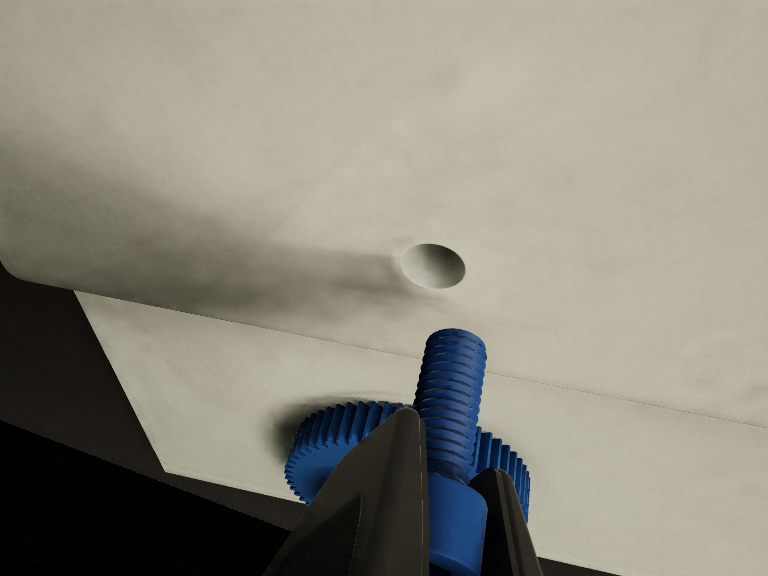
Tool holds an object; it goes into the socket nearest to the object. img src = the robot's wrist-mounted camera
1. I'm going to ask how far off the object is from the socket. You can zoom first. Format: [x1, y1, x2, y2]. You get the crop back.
[290, 156, 710, 576]
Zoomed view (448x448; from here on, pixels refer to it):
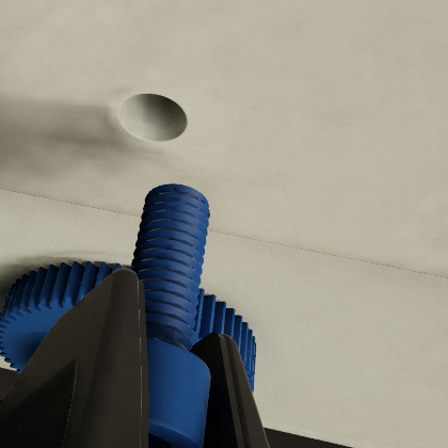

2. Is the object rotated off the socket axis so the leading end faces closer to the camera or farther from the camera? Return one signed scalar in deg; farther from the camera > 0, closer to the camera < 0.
-2

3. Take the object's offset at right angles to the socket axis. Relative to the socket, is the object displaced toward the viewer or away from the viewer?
Away from the viewer

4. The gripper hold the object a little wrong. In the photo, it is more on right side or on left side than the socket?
Right side

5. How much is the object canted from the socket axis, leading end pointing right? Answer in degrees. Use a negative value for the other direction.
0

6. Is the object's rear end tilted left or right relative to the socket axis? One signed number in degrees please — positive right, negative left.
0
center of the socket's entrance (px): [152, 119]
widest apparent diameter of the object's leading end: 66 px
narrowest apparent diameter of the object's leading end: 37 px
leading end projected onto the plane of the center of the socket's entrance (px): [188, 139]
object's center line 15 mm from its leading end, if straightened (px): [159, 312]
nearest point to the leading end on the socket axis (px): [138, 182]
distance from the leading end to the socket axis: 5.8 mm
